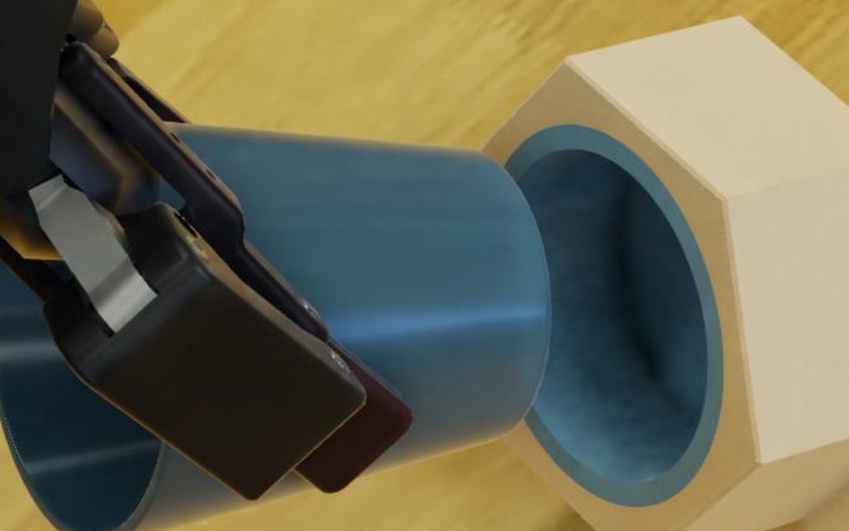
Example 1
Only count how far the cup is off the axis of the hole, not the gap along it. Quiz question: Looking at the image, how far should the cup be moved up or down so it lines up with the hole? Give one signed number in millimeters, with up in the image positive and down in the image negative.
-9.9 mm
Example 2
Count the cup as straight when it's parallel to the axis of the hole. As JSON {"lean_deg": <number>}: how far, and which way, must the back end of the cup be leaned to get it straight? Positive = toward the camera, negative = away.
{"lean_deg": 4}
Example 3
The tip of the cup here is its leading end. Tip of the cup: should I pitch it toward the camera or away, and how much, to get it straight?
Away, 4°
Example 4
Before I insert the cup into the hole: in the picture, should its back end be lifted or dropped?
Dropped
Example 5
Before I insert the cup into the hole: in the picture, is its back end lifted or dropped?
Lifted
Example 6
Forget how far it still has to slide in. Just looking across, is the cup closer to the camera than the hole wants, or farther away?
farther away
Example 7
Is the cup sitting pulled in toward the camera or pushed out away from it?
Pushed out away from the camera, 1.4 mm.
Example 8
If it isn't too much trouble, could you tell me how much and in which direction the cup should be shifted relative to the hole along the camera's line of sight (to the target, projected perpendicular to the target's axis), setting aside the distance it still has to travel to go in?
1.4 mm toward the camera
